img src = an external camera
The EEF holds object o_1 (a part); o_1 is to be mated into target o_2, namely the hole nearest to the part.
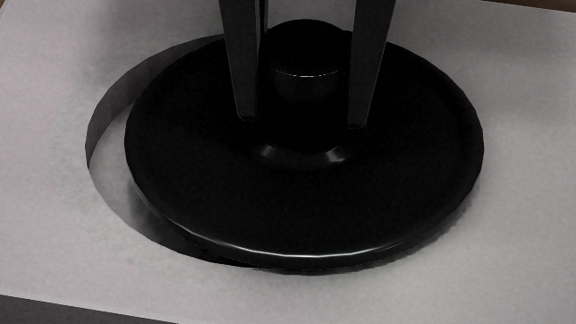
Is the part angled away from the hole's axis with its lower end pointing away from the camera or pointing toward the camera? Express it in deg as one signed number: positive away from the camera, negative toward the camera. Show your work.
Lower end at (303, 146)
20 mm back along its center line: (305, 72)
If it were straight, that would be at (306, 73)
The difference has a component of 0.6 px away from the camera
At about 3.08 px/mm, that's 0.6 / 3.08 = 0.2 mm
Its tail end leans asin(0.2 / 20) = 1° that way, so its lower end points toward the camera
So: -1
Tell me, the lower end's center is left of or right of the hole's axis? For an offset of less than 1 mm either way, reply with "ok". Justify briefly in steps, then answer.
Lower end at (303, 146), hole at (264, 141)
Gap along the axis ≈ 0.7 mm
Pushed straight in, it lands at (303, 148)
Its miss has a component of 38.9 px right
Scale that way ≈ 4.69 px/mm
Offset = 38.9 / 4.69 = 8.3 mm
So: Right
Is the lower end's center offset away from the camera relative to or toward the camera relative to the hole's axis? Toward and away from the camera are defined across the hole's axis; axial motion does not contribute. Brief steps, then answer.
Lower end at (303, 146), hole at (264, 141)
Gap along the axis ≈ 0.7 mm
Pushed straight in, it lands at (303, 148)
Its miss has a component of 6.7 px toward the camera
Scale that way ≈ 3.1 px/mm
Offset = 6.7 / 3.1 = 2.2 mm
So: Toward
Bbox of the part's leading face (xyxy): [125, 37, 482, 271]
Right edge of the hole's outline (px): (444, 146)
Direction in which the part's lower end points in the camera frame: [0.00, 0.75, 0.66]
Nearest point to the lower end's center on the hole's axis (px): (264, 138)
